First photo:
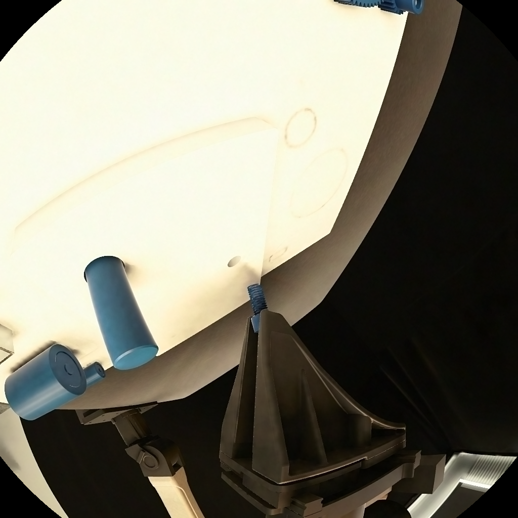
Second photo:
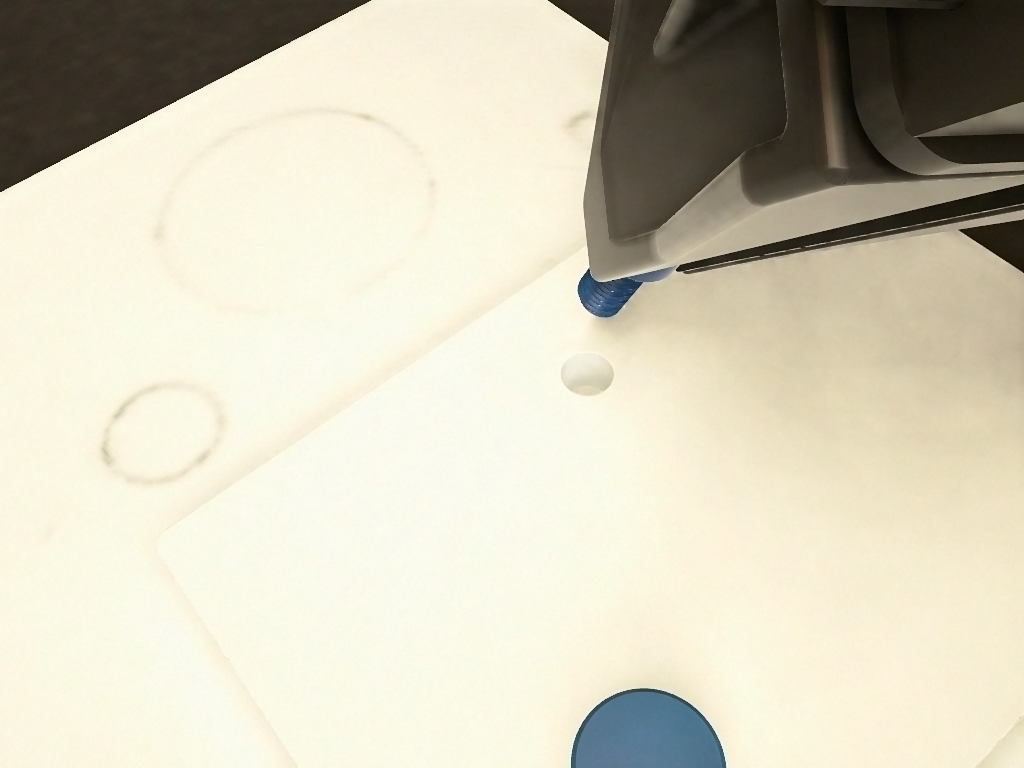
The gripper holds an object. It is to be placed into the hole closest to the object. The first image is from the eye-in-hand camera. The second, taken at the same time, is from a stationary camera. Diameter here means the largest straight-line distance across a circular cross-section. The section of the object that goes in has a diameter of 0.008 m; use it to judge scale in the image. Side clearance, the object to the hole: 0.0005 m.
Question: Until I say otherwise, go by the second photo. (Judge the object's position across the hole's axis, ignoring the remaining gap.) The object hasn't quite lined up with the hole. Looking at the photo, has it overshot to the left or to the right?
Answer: It has overshot to the right.
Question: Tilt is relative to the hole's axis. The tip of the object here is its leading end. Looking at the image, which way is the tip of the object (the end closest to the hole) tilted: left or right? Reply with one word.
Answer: left
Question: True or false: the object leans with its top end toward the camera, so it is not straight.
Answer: True
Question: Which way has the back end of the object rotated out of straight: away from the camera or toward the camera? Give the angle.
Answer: Toward the camera, 11°
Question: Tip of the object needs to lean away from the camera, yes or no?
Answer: No
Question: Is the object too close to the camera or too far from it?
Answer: Too far
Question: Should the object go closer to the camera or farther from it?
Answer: Closer
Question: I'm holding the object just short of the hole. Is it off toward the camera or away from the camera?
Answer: It's off away from the camera.
